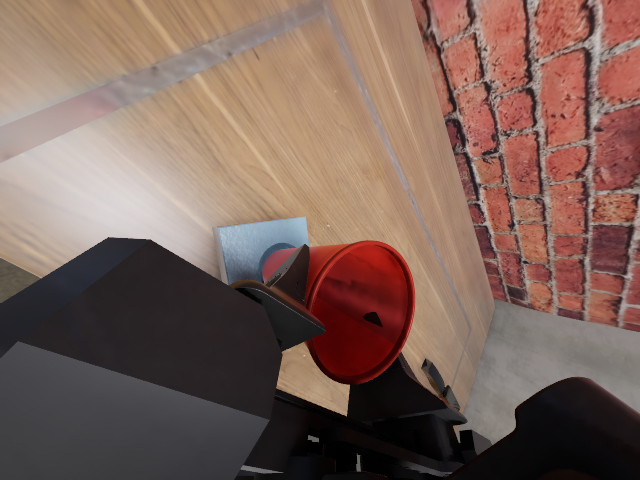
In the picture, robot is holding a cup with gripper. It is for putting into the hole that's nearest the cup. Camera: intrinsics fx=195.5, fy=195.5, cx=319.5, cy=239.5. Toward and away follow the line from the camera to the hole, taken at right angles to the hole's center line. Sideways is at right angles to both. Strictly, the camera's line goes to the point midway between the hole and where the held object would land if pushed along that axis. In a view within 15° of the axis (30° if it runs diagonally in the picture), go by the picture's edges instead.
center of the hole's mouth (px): [282, 266]
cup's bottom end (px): [284, 271]
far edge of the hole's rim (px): [300, 274]
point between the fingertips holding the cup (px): [335, 277]
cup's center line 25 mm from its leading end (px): [293, 274]
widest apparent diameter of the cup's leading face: 46 px
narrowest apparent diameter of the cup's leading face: 42 px
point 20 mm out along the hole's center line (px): [290, 269]
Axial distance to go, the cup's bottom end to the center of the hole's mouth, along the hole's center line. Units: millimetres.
Can't tell exactly at this size: about 4 to 29 mm. A closer look would settle it.
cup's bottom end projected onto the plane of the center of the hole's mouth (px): [281, 269]
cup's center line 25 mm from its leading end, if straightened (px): [295, 275]
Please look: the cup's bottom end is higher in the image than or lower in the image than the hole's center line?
lower
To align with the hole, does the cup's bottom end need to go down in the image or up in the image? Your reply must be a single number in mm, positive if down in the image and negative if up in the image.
-3.6
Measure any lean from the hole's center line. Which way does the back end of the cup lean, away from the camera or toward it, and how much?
Toward the camera, 7 degrees.
